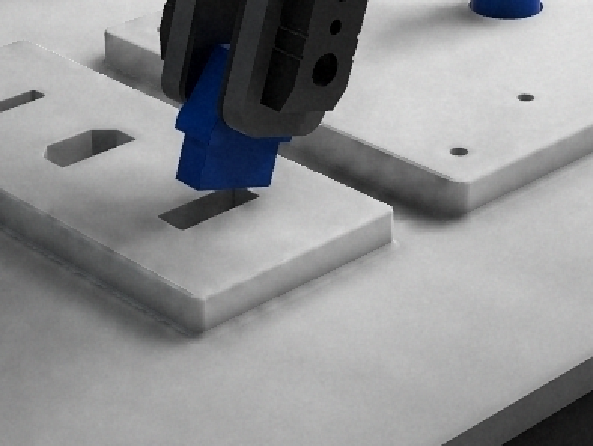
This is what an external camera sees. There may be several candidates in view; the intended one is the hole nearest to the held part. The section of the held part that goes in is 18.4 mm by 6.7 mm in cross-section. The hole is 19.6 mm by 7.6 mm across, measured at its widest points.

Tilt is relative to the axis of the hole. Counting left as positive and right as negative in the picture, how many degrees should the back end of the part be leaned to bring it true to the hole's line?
12.9°

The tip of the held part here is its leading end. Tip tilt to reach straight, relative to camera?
10.2° away from the camera.

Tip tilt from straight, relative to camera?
10.2° toward the camera.

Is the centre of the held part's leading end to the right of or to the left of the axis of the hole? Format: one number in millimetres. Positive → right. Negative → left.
2.8

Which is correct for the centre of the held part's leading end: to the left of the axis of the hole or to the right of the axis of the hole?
Right

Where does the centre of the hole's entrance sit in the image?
(208,205)

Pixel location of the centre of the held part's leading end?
(223,182)

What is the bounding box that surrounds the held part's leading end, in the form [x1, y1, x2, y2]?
[174, 174, 270, 191]

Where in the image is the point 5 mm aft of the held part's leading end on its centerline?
(228,157)

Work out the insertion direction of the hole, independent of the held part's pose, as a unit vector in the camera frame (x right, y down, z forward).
[0.01, 0.91, 0.41]

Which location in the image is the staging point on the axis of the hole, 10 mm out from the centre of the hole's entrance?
(207,157)

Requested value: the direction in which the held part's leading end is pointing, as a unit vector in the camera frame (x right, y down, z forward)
[-0.21, 0.95, 0.23]

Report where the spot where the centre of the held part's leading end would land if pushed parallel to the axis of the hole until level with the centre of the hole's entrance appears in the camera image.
(223,204)
